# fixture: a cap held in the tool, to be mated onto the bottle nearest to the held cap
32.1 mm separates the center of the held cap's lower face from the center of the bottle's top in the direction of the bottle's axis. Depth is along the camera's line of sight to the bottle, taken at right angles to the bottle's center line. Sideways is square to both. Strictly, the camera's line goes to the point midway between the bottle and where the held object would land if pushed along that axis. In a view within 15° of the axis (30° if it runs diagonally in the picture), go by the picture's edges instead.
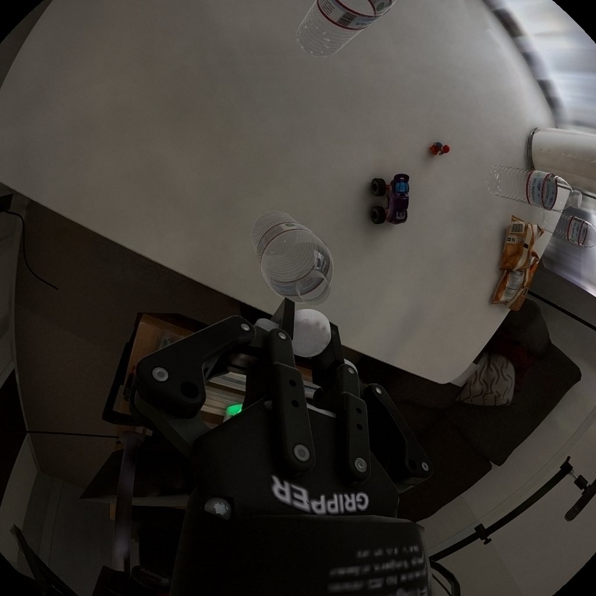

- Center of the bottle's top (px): (315, 291)

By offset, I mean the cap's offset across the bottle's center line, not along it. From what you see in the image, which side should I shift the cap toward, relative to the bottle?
The right

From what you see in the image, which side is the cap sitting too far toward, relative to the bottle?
The left
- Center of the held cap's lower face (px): (306, 328)

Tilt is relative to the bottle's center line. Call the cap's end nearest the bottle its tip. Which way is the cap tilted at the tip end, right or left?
Right
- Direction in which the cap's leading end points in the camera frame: [0.01, -0.46, 0.89]
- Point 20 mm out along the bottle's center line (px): (324, 305)
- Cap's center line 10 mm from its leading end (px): (307, 338)
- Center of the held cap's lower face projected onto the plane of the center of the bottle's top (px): (294, 304)
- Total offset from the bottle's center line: 17.2 mm
